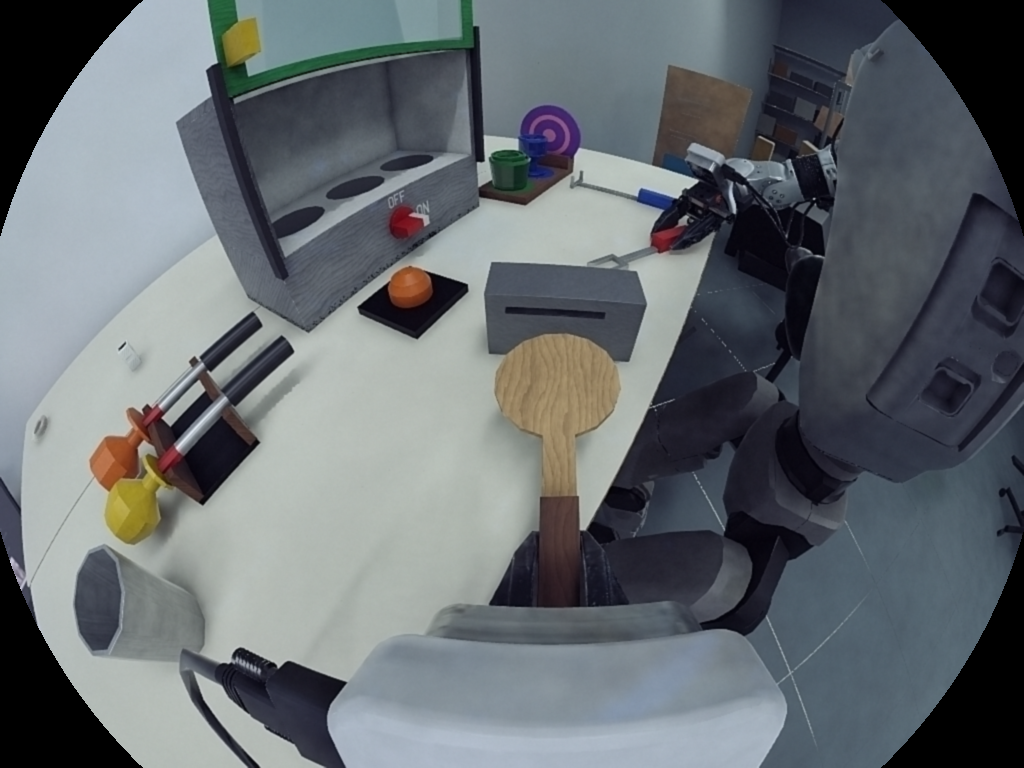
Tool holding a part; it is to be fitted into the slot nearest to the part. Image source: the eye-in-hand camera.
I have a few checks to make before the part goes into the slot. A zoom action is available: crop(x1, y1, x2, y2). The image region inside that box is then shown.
crop(380, 120, 920, 660)
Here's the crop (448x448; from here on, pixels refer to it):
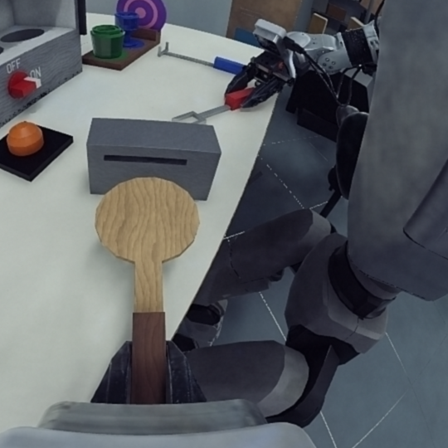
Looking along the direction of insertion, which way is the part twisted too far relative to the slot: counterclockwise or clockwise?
counterclockwise
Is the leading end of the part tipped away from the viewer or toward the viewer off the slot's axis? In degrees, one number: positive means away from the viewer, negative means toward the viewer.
-4
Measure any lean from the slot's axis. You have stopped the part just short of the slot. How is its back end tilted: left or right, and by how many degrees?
Right, 2°
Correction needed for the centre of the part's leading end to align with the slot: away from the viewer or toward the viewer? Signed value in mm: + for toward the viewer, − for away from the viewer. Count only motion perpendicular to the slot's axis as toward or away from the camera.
-12
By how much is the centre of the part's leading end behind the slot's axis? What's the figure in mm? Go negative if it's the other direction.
-12
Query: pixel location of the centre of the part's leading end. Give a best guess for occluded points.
x=145, y=179
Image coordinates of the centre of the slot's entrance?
x=145, y=159
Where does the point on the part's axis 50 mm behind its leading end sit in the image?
x=147, y=237
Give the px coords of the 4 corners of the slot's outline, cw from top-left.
x=103, y=154, x=187, y=159, x=186, y=165, x=103, y=160
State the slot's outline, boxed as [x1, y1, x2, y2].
[103, 154, 187, 165]
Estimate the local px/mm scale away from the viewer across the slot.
0.9
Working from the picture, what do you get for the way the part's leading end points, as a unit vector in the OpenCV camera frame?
[0.05, -0.82, 0.58]
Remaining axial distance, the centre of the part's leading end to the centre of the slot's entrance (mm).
36 mm
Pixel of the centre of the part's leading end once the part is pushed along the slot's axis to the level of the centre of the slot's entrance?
x=145, y=148
